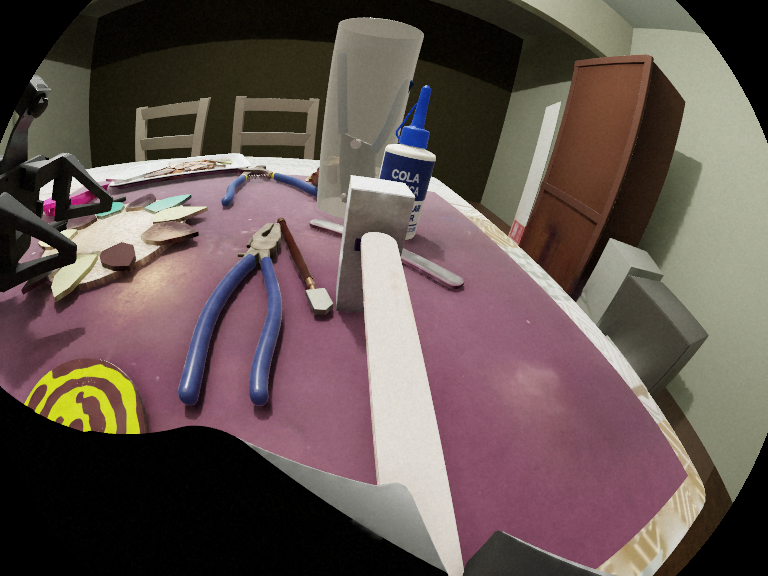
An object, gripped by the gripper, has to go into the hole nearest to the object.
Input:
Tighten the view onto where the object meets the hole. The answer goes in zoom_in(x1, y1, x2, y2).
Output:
zoom_in(300, 150, 480, 330)
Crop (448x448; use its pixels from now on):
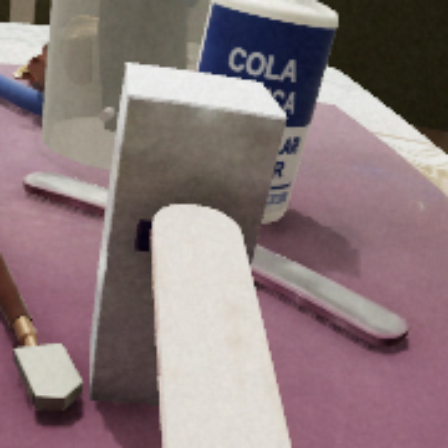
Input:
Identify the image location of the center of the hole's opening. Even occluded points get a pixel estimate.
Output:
(187, 240)
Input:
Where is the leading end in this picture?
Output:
(193, 211)
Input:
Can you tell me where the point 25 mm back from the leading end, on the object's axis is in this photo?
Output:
(202, 276)
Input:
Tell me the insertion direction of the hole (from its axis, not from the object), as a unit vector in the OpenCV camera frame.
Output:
[-0.12, -0.58, 0.81]
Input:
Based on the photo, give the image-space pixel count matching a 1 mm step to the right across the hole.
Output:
4.0
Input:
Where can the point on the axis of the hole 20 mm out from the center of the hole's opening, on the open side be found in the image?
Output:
(195, 281)
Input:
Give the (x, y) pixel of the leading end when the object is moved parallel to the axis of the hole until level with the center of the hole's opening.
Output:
(189, 195)
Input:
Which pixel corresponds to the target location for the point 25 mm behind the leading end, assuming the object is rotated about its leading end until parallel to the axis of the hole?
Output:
(206, 264)
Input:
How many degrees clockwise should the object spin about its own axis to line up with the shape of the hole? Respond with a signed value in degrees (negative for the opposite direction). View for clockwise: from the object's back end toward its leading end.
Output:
-1
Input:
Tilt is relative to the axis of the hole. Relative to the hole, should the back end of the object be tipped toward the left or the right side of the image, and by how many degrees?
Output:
Toward the right side, 3 degrees
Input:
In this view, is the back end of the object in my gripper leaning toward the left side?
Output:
Yes
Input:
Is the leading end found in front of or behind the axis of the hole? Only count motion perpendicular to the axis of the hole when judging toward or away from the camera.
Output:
in front
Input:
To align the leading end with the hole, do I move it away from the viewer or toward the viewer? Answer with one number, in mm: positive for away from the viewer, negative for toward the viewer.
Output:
12
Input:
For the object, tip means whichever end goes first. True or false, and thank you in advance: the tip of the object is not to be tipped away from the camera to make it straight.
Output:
False
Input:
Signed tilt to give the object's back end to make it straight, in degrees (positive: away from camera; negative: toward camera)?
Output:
-6°
